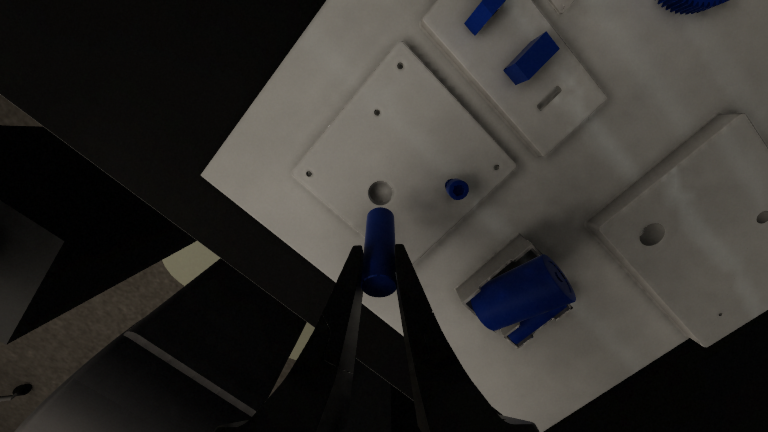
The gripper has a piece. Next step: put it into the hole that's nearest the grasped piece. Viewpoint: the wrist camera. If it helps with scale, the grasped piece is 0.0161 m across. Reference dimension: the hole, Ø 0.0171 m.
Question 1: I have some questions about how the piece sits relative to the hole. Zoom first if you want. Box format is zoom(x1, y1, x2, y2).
zoom(310, 160, 450, 300)
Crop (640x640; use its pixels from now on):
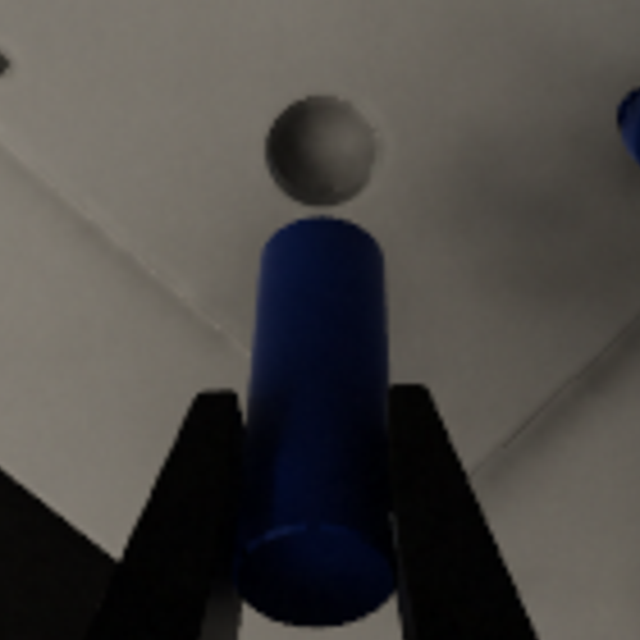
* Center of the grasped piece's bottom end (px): [322, 264]
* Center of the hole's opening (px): [322, 152]
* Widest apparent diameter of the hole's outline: 113 px
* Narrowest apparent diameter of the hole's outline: 110 px
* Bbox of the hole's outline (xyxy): [266, 96, 378, 206]
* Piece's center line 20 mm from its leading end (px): [319, 372]
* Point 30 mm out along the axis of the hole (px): [316, 199]
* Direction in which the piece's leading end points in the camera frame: [0.00, -0.62, 0.79]
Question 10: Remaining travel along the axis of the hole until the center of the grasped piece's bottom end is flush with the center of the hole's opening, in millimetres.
Unclear from nearly end-on: roughly 18 to 38 mm. A side view would help.
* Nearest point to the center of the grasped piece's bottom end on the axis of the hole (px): [316, 206]
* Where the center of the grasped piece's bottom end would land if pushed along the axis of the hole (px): [327, 201]
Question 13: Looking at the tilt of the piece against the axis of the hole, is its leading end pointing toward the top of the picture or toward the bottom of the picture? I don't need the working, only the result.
Up
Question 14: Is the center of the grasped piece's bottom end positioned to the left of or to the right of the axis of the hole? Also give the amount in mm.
1 mm right
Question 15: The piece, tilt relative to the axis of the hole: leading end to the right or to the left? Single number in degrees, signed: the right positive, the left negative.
0
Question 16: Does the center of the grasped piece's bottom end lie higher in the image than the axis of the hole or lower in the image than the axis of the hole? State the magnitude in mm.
8 mm lower
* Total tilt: 21°
